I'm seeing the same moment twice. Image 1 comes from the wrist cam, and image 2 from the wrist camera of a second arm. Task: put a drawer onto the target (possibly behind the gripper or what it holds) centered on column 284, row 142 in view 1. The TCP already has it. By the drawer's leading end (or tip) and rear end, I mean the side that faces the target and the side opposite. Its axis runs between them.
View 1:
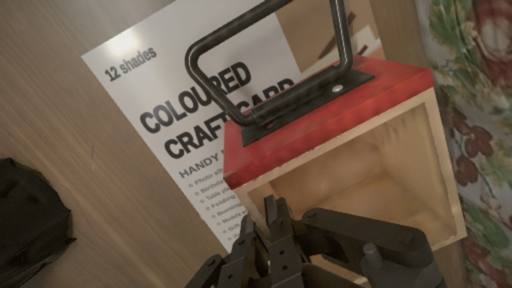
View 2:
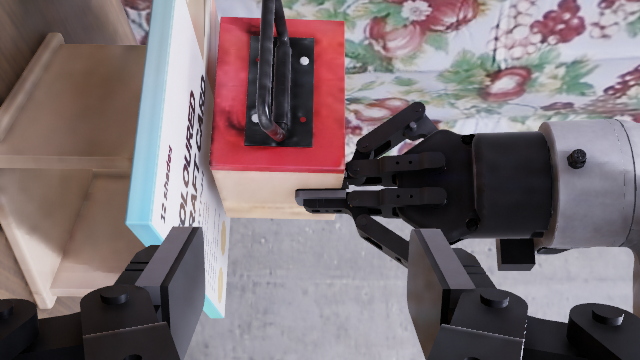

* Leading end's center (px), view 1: [313, 147]
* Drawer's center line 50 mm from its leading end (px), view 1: [334, 175]
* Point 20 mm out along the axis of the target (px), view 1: [289, 151]
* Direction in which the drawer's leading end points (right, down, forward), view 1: [-0.10, -0.40, 0.91]
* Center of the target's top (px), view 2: [209, 142]
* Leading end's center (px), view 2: [223, 124]
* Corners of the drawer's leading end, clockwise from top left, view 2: [220, 15], [234, 95], [226, 218], [208, 165]
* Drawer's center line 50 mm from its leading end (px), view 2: [288, 126]
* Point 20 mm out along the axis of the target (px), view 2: [236, 142]
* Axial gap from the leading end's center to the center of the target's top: 7.4 mm
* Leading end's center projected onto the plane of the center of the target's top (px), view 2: [214, 124]
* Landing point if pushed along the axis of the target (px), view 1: [311, 144]
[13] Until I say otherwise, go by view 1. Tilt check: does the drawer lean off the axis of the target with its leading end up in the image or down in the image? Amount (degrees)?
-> Up, 1°
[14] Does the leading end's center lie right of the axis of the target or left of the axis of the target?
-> Right
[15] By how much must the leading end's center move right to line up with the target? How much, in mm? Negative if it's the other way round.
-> -25.4
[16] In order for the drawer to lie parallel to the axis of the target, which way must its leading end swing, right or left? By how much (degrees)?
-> 0°
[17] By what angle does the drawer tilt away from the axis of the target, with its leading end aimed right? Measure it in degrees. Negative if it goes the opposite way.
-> 0
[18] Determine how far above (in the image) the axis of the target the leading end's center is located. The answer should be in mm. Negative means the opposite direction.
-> -3.0
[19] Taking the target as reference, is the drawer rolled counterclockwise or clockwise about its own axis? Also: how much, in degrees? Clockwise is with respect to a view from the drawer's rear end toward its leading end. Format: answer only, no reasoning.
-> Counterclockwise, 1°
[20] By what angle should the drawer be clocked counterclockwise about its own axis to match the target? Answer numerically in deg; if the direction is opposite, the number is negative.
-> -1
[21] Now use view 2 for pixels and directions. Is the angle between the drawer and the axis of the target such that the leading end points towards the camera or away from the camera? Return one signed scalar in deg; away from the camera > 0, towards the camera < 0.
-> -1
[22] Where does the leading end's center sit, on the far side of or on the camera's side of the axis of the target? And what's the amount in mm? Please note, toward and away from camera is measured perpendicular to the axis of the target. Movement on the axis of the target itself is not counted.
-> Far side, 22.0 mm
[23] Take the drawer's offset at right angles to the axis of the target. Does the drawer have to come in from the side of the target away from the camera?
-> Yes
